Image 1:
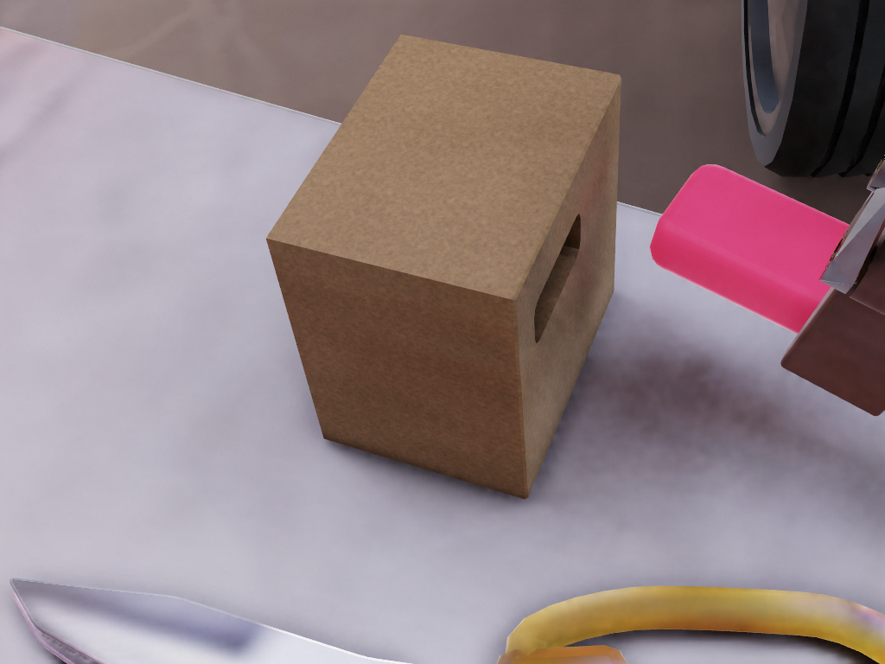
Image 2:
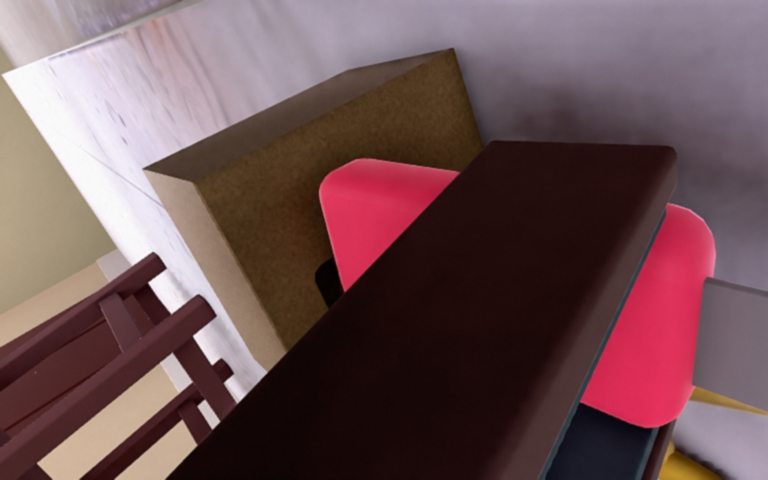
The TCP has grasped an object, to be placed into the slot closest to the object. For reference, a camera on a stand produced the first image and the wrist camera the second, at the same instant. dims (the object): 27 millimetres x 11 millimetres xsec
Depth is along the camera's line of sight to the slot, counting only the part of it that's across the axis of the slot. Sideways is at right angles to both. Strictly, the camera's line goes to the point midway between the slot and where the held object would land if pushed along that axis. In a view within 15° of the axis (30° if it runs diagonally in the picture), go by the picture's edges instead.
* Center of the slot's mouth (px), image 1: x=558, y=277
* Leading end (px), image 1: x=671, y=206
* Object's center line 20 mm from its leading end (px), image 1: x=760, y=248
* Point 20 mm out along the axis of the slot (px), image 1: x=655, y=300
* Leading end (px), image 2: x=347, y=230
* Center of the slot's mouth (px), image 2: x=357, y=308
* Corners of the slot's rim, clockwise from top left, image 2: x=310, y=271, x=355, y=241, x=399, y=340, x=359, y=372
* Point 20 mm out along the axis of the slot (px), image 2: x=409, y=335
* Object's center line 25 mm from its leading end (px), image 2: x=457, y=262
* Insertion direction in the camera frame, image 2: [-0.55, -0.16, 0.82]
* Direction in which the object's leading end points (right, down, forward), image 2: [-0.71, -0.21, 0.67]
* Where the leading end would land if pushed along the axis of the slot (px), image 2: x=308, y=219
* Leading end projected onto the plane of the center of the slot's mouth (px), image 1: x=595, y=190
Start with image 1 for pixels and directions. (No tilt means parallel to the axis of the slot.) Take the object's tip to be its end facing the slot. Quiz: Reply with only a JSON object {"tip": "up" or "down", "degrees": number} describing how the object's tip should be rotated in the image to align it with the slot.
{"tip": "down", "degrees": 13}
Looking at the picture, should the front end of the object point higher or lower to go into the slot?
lower
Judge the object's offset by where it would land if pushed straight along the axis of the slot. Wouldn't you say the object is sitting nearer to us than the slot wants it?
No
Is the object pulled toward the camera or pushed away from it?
pushed
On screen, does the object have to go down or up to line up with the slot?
Down
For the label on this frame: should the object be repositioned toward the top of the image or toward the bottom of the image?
Bottom
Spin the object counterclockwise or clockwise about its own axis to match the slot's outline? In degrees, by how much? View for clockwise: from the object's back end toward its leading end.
6° counterclockwise
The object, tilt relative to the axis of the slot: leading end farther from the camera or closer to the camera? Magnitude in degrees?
1° closer
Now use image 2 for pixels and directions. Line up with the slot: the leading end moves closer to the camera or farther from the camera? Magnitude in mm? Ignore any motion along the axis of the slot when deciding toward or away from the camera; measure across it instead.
20.3 mm farther
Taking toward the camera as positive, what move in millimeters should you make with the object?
-20.3 mm
